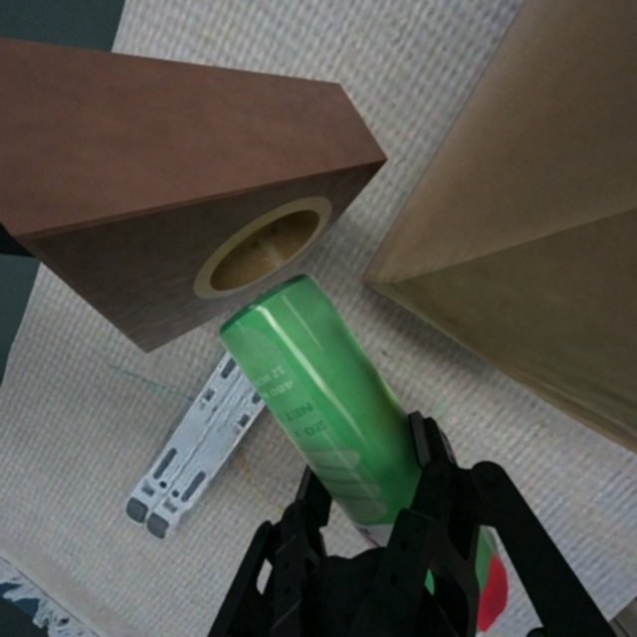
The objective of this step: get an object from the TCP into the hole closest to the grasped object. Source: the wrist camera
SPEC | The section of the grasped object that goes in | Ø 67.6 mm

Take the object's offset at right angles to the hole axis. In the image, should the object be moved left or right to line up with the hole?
Right
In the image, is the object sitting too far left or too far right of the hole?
Left
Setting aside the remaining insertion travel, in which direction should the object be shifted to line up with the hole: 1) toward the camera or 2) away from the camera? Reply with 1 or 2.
1
